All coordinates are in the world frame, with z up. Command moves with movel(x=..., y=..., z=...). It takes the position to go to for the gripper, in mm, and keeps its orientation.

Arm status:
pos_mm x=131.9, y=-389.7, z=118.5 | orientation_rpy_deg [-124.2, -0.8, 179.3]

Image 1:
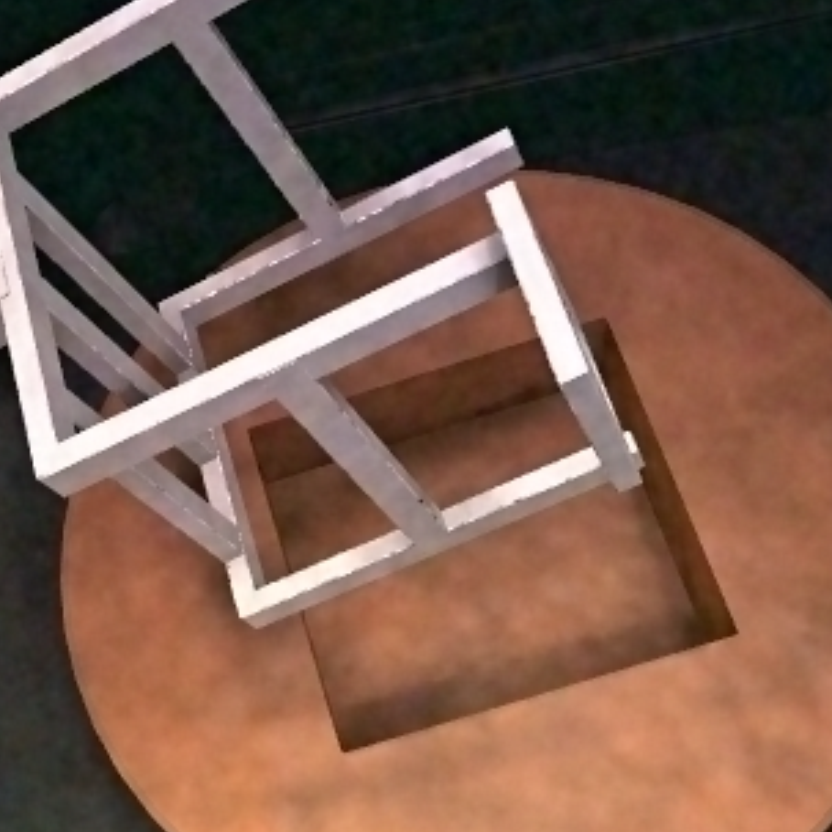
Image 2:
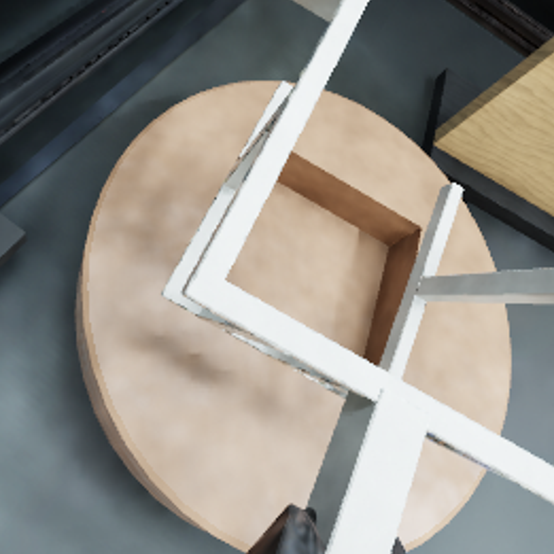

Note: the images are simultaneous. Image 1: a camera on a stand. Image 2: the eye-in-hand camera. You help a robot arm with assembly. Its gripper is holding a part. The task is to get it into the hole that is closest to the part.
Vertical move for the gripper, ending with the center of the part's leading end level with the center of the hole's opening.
movel(x=131.9, y=-389.7, z=84.4)
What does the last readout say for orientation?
[-124.2, -0.8, 179.3]
